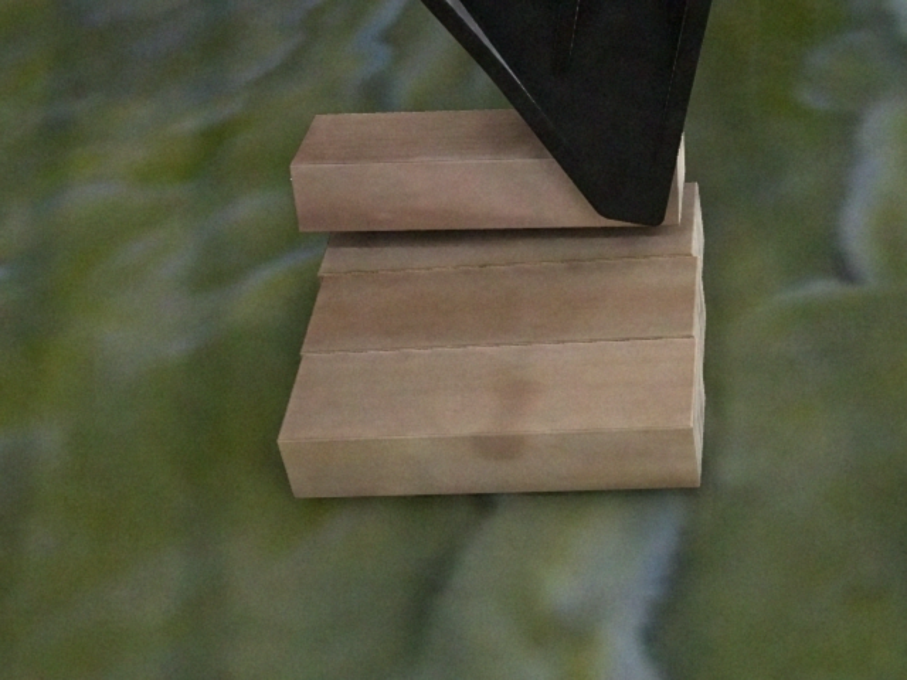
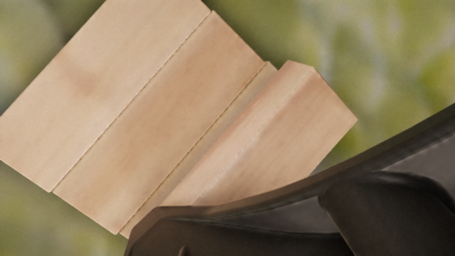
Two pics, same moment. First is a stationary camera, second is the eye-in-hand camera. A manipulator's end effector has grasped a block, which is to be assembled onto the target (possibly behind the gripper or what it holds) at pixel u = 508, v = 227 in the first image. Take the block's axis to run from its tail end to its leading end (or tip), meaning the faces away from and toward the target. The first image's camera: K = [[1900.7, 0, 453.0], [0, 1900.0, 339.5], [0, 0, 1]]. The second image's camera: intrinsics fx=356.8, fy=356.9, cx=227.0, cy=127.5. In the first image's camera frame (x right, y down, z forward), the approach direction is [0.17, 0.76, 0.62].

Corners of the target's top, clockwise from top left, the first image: [337, 202], [699, 179], [694, 255], [315, 275]
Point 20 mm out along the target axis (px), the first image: [492, 144]
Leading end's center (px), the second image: [234, 170]
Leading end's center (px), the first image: [493, 201]
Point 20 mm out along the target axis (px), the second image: [237, 186]
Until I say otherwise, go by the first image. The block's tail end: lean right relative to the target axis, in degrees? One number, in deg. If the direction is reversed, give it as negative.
+5
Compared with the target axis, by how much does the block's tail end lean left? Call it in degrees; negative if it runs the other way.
-5
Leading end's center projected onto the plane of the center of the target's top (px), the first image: [497, 222]
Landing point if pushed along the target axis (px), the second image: [230, 166]
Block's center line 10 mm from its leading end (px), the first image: [489, 156]
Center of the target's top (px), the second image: [221, 167]
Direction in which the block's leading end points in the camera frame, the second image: [-0.33, -0.30, 0.89]
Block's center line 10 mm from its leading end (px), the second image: [245, 184]
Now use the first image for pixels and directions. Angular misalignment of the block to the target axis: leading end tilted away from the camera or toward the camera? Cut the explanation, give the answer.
Toward
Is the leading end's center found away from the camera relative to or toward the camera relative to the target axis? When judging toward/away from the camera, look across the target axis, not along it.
Away
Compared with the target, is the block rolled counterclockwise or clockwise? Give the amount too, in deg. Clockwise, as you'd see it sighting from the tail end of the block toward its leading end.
1° counterclockwise
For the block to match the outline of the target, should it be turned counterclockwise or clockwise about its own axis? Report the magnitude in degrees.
1° clockwise
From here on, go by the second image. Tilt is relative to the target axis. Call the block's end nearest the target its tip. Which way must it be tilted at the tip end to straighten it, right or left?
right
